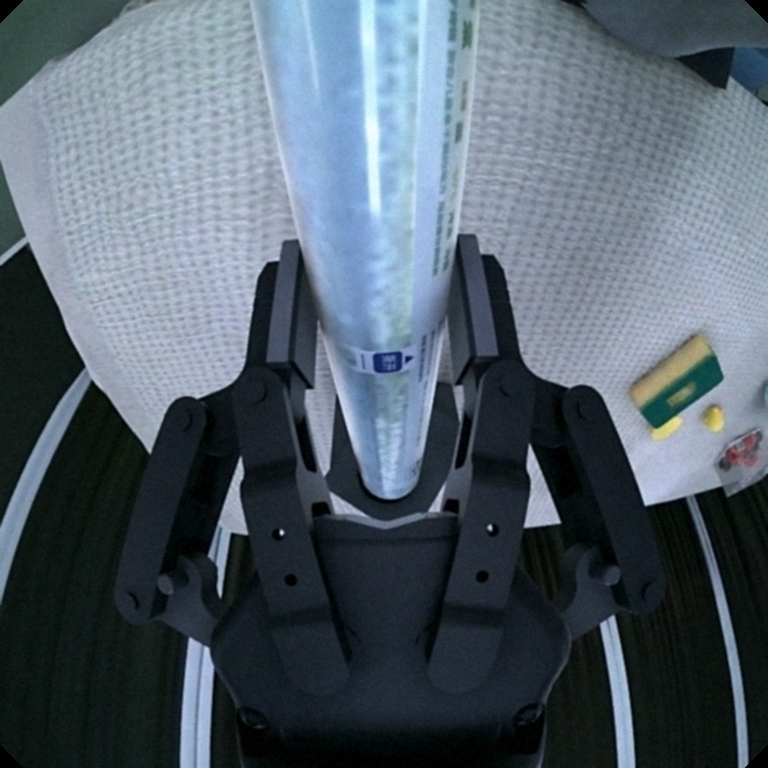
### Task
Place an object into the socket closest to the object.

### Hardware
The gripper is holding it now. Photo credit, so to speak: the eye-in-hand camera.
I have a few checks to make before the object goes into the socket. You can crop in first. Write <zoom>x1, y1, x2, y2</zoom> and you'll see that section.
<zoom>310, 390, 500, 580</zoom>
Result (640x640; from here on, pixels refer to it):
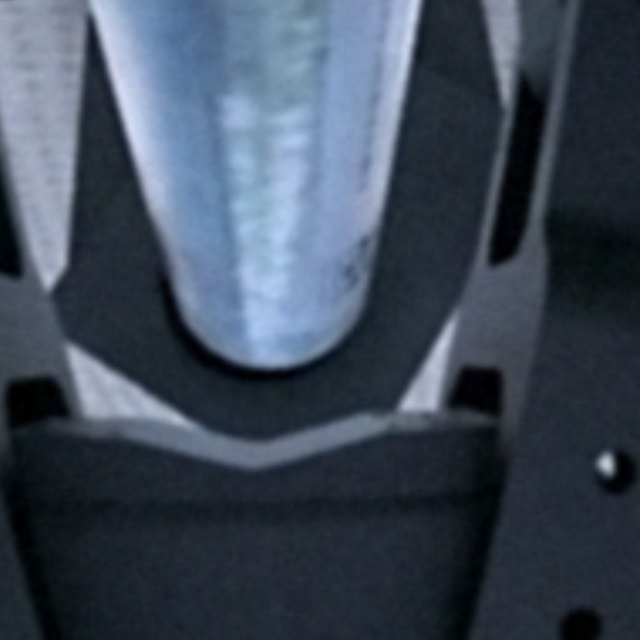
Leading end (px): x=270, y=276
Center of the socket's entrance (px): x=259, y=279
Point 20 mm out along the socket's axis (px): x=259, y=261
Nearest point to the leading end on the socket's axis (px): x=259, y=276
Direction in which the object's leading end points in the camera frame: [0.03, 0.53, 0.85]
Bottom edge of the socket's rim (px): x=259, y=382
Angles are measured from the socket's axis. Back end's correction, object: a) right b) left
a
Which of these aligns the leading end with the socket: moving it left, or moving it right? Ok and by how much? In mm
Left, 2.2 mm
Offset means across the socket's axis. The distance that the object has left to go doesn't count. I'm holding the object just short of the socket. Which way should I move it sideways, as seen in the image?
Left.
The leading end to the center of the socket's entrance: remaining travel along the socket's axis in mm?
Unclear when looking along the axis: probably 0 to 14 mm. A side view would help.
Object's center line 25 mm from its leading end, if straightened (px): x=272, y=253
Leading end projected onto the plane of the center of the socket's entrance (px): x=270, y=278
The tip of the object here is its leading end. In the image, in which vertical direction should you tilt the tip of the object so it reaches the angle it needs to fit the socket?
Up
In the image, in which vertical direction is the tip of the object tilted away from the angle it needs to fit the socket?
Down
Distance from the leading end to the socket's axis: 2.2 mm
